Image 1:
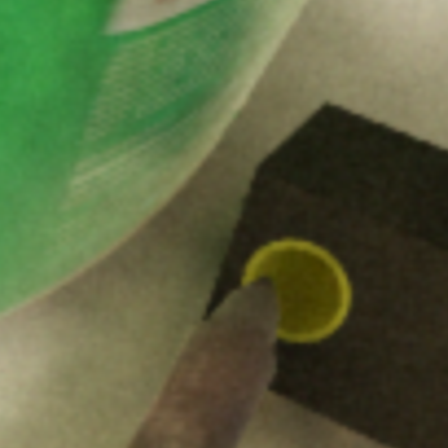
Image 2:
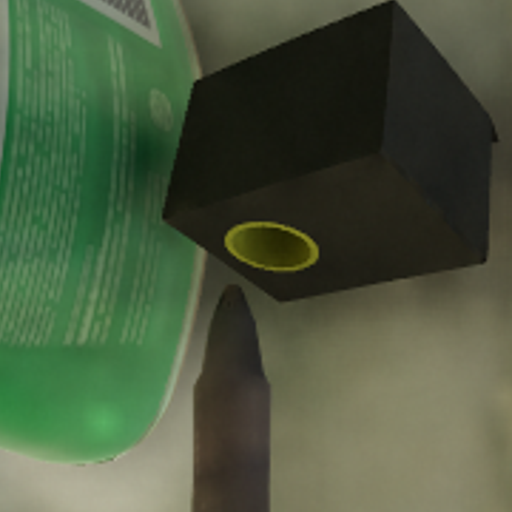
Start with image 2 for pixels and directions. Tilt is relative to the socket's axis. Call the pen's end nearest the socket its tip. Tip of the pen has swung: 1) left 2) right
1

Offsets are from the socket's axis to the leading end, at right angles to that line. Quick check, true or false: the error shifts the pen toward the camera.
True

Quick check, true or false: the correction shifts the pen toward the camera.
False

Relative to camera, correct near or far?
Far

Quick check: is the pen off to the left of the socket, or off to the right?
It's off to the left.
